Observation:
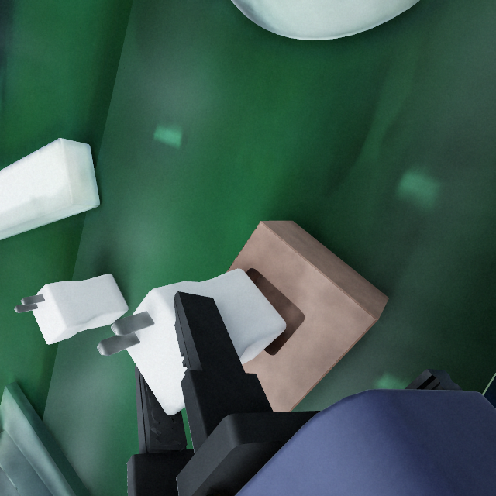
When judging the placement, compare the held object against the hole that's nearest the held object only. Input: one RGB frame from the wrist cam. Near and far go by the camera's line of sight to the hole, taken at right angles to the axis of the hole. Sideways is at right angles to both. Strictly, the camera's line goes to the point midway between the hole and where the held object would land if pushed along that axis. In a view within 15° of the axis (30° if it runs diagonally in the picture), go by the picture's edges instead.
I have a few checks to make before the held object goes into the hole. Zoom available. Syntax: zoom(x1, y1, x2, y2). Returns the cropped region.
zoom(100, 150, 400, 450)
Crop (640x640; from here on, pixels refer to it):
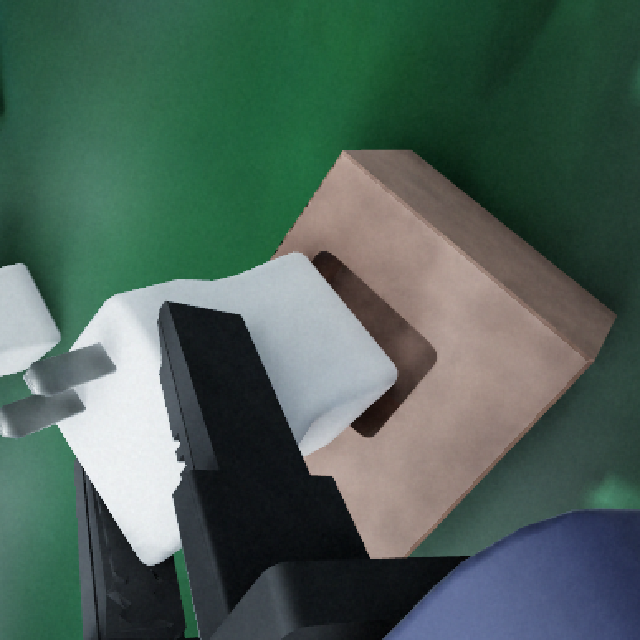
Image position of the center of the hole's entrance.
(345, 343)
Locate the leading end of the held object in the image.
(313, 346)
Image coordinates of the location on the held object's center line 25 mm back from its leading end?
(254, 374)
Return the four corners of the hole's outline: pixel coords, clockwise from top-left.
(323, 244), (443, 354), (368, 443), (260, 334)
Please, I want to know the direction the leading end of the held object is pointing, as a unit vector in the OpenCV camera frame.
[0.53, -0.08, 0.85]
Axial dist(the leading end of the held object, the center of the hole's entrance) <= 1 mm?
No
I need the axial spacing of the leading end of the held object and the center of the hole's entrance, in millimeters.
9.4
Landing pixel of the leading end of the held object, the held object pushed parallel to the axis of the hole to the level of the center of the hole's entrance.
(329, 338)
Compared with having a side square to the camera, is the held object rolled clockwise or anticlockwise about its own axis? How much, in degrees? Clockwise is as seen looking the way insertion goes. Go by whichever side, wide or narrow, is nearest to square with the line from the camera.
17 degrees anticlockwise
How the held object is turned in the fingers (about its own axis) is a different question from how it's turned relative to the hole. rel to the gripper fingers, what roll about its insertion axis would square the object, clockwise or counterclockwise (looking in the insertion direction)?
counterclockwise
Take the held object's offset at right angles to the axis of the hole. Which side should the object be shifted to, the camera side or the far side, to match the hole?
The camera side, 3.4 mm.
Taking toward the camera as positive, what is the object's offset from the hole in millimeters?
-3.4 mm
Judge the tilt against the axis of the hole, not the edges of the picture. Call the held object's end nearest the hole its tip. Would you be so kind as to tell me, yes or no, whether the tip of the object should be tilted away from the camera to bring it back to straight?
Yes
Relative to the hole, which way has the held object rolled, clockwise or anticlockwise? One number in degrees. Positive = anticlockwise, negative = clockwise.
-7
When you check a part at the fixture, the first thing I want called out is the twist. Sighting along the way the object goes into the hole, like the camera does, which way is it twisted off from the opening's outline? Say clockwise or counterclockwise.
clockwise
